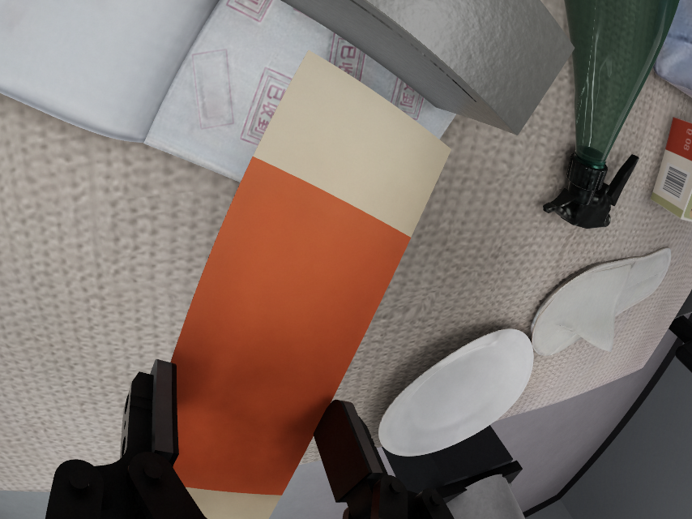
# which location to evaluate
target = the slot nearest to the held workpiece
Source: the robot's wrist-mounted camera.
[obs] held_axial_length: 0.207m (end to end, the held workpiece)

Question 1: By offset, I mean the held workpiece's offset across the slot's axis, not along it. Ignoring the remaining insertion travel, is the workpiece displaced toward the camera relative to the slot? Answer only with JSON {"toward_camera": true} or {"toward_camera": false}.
{"toward_camera": true}
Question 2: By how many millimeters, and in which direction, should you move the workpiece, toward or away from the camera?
6.9 mm away from the camera
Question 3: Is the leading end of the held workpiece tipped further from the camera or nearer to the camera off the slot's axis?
Further
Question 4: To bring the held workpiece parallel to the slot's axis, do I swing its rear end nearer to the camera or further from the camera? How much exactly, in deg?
Further, 14°
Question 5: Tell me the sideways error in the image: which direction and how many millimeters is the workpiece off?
Right, 1.5 mm
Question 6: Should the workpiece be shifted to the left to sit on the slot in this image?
Yes
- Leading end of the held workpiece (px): x=388, y=101
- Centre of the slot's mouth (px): x=418, y=50
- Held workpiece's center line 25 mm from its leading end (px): x=359, y=162
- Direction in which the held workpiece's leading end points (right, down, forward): [0.42, -0.89, -0.17]
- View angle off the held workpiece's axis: 69°
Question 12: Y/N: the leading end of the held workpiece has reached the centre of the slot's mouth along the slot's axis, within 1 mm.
No
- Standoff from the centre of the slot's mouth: 24.6 mm
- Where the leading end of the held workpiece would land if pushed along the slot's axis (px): x=425, y=48
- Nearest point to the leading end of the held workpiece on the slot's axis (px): x=383, y=101
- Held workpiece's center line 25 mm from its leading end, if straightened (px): x=351, y=159
